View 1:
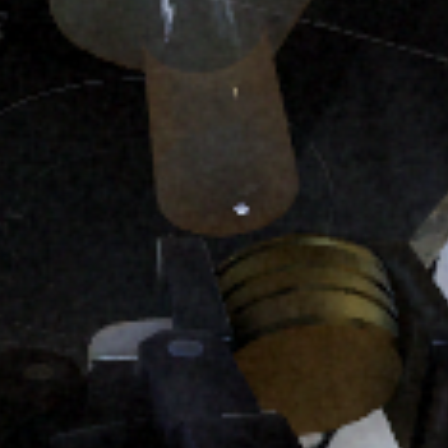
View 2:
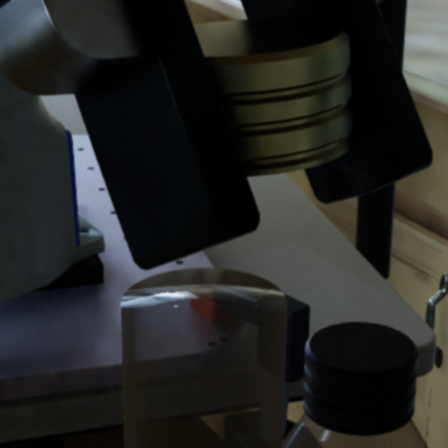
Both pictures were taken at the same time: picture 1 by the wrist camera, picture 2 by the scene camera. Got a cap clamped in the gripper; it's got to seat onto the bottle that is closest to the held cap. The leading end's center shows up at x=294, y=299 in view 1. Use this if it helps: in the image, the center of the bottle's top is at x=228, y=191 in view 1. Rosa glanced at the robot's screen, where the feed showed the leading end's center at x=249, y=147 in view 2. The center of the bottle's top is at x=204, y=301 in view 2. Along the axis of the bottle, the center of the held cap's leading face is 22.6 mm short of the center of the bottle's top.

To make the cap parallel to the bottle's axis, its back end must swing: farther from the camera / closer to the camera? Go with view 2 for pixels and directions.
Closer

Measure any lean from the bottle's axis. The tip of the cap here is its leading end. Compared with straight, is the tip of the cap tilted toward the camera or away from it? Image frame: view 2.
The tip is tilted 3.1° toward the camera.

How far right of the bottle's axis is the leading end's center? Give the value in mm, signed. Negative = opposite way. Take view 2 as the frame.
+6.5

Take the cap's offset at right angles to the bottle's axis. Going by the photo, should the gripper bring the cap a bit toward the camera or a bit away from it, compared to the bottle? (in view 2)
A bit toward the camera, 5.4 mm.

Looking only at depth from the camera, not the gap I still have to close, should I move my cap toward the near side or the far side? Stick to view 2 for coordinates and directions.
Toward the near side.

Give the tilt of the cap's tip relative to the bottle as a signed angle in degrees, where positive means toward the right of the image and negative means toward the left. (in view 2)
+5.0°
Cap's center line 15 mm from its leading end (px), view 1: x=307, y=375
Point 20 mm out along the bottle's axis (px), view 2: x=204, y=176
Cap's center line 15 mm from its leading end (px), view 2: x=241, y=47
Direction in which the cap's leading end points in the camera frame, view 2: [0.05, 0.94, 0.33]
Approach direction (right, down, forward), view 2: [-0.04, 0.93, 0.37]
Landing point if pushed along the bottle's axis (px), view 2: x=246, y=286
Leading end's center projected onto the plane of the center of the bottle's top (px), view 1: x=275, y=192

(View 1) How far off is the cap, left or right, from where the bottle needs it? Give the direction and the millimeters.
8.1 mm right
